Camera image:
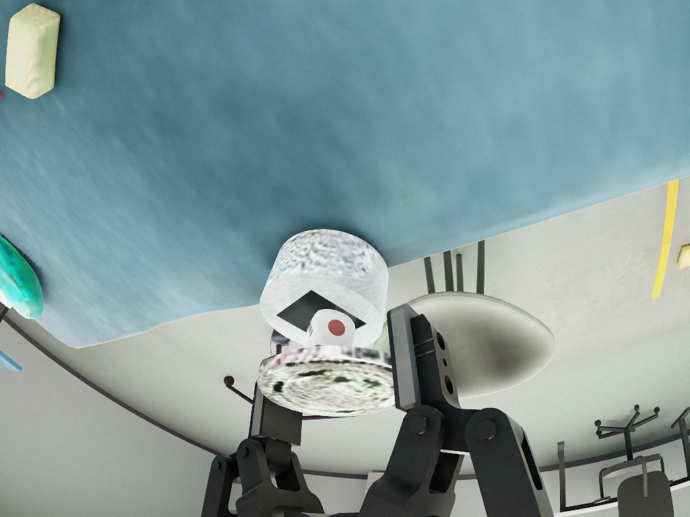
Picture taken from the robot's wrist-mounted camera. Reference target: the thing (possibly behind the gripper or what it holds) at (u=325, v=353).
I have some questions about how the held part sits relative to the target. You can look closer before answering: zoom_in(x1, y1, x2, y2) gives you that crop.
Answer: zoom_in(220, 240, 480, 500)
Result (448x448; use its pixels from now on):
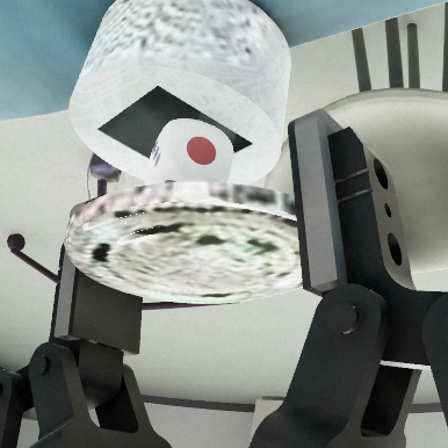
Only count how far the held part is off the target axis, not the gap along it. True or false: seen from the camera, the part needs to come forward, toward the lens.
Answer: False
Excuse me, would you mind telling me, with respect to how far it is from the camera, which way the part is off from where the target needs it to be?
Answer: Too near the camera
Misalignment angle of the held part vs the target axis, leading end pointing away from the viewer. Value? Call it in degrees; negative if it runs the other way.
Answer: 1
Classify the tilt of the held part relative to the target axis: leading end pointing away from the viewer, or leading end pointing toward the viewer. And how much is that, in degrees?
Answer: 1° away
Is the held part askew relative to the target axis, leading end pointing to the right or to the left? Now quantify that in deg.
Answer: 9° left
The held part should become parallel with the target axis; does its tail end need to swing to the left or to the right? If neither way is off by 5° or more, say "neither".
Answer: left
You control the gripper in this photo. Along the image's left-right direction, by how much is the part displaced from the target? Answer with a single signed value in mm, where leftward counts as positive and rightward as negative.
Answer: -7.2 mm
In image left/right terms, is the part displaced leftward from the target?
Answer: No
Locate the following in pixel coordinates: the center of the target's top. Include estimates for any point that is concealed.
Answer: (181, 195)
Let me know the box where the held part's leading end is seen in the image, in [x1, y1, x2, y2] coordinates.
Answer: [66, 182, 338, 290]
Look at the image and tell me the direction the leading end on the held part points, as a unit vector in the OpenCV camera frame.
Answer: [0.00, -0.72, 0.69]
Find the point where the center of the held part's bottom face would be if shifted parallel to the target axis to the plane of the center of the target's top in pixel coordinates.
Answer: (213, 189)
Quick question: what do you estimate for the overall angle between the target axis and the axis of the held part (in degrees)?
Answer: 9
